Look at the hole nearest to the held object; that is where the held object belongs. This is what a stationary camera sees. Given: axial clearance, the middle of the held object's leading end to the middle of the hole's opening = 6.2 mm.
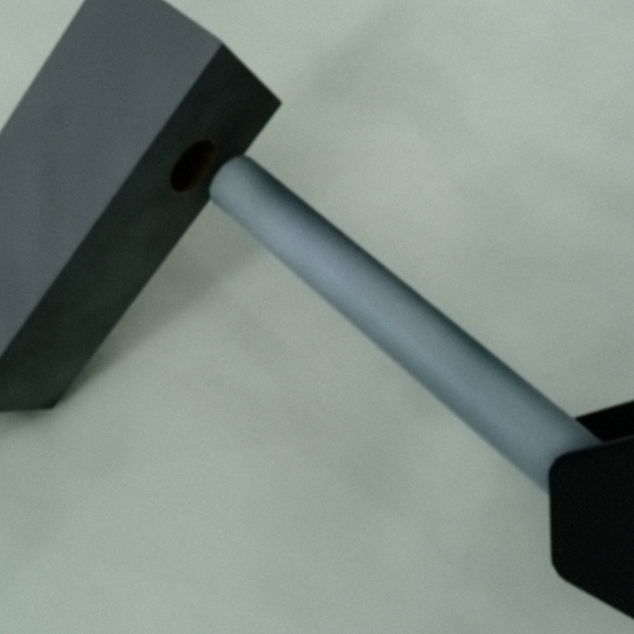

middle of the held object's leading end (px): [227, 176]
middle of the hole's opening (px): [193, 166]
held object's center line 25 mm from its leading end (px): [337, 268]
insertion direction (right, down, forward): [-0.65, -0.63, 0.42]
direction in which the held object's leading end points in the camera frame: [-0.63, -0.64, 0.43]
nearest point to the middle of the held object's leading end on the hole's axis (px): [218, 187]
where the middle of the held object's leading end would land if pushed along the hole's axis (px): [203, 156]
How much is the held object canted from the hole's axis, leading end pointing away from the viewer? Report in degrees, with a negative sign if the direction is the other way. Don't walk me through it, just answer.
+0.6
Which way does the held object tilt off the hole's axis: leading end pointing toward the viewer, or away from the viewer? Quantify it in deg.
away, 0.6°
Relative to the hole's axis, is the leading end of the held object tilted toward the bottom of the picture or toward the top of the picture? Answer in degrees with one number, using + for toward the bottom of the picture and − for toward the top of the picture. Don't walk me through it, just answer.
-0.9
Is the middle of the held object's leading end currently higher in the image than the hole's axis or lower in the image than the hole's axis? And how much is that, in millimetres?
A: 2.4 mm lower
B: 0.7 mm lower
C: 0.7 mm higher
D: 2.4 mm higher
D
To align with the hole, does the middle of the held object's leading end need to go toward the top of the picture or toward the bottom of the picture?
down
